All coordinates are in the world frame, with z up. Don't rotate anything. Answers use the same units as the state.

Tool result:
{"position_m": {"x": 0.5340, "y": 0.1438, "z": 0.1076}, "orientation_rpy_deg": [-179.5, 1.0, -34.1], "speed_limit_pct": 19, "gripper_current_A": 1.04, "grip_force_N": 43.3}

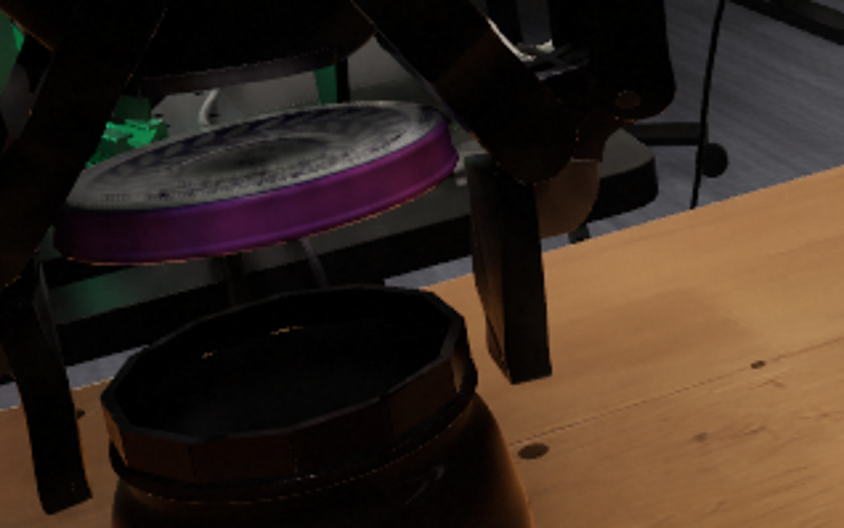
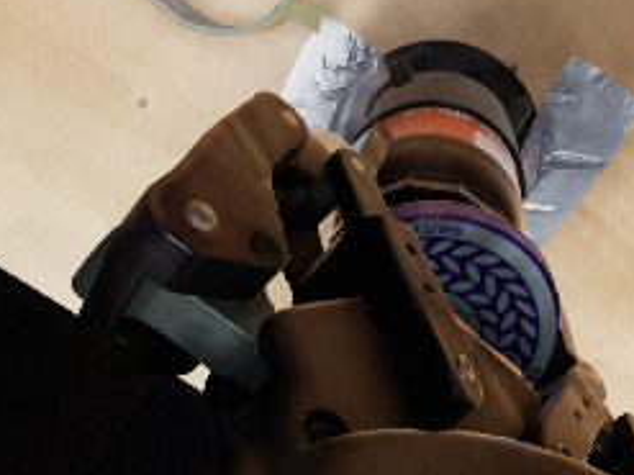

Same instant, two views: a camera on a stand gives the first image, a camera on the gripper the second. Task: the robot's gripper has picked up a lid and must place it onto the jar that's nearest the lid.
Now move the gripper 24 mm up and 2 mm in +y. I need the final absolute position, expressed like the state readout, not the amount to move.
{"x": 0.5340, "y": 0.1458, "z": 0.1316}

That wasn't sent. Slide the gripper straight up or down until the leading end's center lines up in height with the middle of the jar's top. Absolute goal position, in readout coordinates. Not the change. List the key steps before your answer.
Now at {"x": 0.5340, "y": 0.1438, "z": 0.1076}
Move by {"x": 0.0000, "y": 0.0000, "z": -0.0257}
x: 0.5340 + 0.0000 = 0.5340
y: 0.1438 + 0.0000 = 0.1438
z: 0.1076 - 0.0257 = 0.0819
Final answer: {"x": 0.5340, "y": 0.1438, "z": 0.0819}
